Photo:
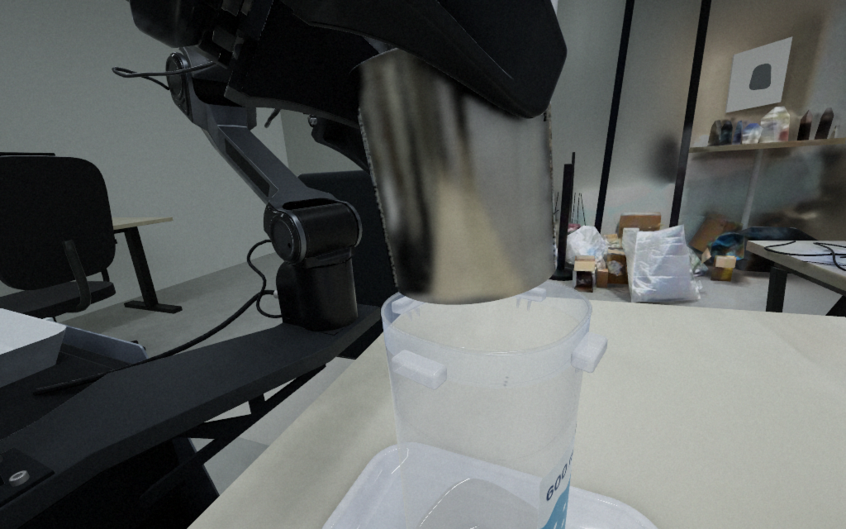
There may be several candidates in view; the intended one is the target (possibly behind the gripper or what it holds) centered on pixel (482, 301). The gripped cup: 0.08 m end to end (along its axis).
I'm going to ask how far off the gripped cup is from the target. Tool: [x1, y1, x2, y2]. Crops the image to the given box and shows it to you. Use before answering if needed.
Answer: [270, 20, 690, 440]
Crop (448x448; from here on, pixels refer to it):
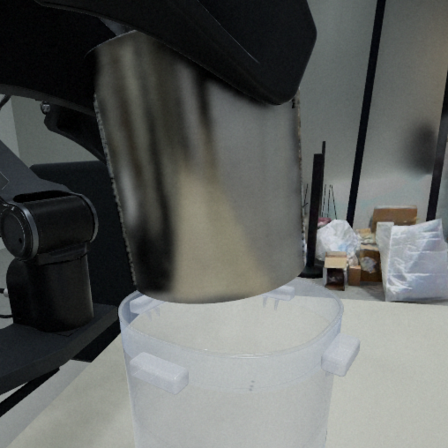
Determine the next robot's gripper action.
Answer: Tilt the gripped cup's back end 5.6° to the right and 5.6° further from the camera, pivoting on its bottom. Shift the gripped cup 4 mm to the right and 13 mm nearer to the camera. Then guide it straight in.
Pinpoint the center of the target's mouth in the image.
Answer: (227, 300)
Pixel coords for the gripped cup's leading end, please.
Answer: (215, 263)
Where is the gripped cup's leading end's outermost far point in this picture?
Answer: (214, 237)
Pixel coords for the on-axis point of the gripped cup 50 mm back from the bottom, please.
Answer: (198, 135)
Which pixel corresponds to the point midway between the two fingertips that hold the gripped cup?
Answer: (205, 87)
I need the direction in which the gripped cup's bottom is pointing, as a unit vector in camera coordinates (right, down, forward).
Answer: [0.17, 0.93, 0.34]
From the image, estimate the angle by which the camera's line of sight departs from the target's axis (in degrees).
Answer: 68.3°
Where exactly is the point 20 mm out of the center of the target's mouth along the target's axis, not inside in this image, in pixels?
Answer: (226, 249)
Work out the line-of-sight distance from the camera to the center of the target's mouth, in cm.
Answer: 14.4 cm
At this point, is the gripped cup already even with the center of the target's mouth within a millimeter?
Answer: no
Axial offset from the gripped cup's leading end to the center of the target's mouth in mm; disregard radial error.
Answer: 11 mm
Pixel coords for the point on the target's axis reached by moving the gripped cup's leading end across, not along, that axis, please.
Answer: (226, 272)
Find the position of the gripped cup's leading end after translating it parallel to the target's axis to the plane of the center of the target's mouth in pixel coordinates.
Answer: (215, 288)
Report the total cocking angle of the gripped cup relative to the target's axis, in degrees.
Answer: 8.0°
